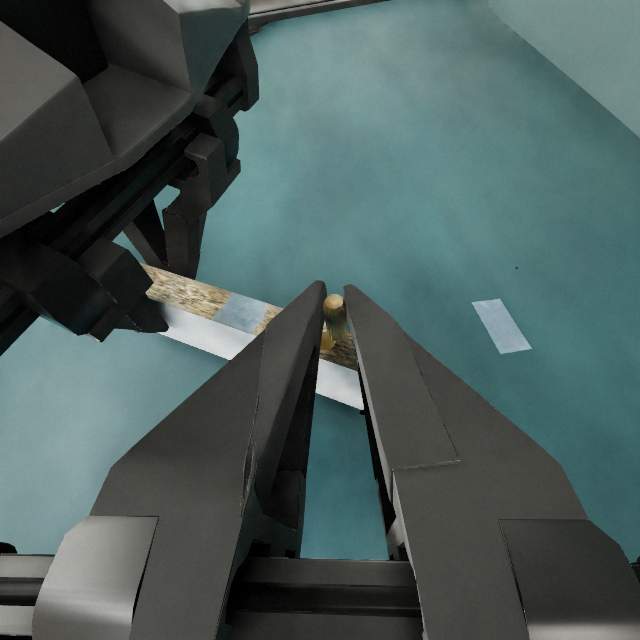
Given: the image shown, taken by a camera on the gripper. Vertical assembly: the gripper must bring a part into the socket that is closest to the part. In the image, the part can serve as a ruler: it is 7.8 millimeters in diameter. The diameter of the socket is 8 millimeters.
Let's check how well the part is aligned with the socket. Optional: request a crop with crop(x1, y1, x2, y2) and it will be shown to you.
crop(290, 290, 390, 390)
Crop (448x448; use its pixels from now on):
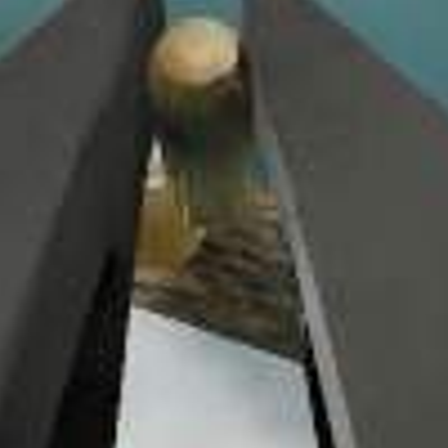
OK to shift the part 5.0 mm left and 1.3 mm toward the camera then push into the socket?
Yes. It's already straight, so go ahead.
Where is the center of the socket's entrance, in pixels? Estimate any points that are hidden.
(159, 228)
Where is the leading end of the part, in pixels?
(213, 201)
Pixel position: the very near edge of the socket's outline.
(162, 269)
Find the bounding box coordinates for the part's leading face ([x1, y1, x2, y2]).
[172, 165, 253, 237]
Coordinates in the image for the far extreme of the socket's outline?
(155, 187)
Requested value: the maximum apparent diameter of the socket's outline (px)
91 px
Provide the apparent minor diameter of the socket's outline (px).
81 px
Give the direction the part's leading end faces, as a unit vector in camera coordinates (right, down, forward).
[0.09, 0.50, 0.86]
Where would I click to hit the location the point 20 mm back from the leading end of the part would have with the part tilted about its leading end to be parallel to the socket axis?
(206, 82)
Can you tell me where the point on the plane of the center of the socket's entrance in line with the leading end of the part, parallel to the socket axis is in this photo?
(213, 210)
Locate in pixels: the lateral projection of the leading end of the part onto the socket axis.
(158, 219)
